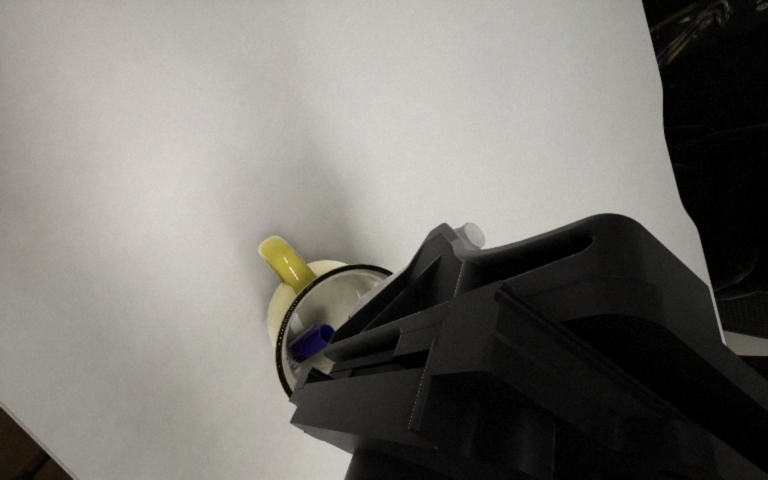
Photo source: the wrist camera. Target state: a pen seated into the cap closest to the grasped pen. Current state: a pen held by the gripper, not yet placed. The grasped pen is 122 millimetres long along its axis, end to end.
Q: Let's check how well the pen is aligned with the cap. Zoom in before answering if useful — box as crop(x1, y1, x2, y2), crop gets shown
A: crop(280, 270, 380, 370)
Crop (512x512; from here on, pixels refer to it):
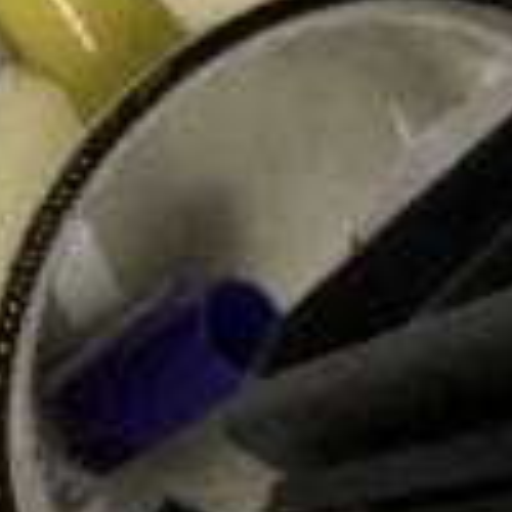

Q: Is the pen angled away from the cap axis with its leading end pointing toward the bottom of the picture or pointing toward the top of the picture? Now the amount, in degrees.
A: Can't tell exactly from this view: probably between 26° up and 7° down. A closer look or another angle would help.

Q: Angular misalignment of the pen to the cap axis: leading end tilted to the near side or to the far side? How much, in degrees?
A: Unclear from this view: probably between 1° to the near side and 32° to the far side. A closer look or another angle would help.
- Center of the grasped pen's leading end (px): (355, 252)
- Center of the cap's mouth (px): (244, 328)
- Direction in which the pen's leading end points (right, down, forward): [-0.53, 0.48, 0.70]
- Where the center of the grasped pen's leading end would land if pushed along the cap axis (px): (256, 320)
